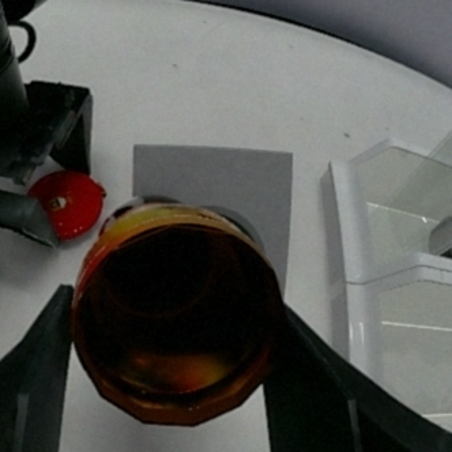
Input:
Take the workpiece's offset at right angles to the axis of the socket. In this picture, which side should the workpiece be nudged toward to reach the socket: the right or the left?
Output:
It should be nudged toward the right.
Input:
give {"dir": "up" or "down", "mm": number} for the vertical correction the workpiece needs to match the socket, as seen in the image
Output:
{"dir": "down", "mm": 13.2}
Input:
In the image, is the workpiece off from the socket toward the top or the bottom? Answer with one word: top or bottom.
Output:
top
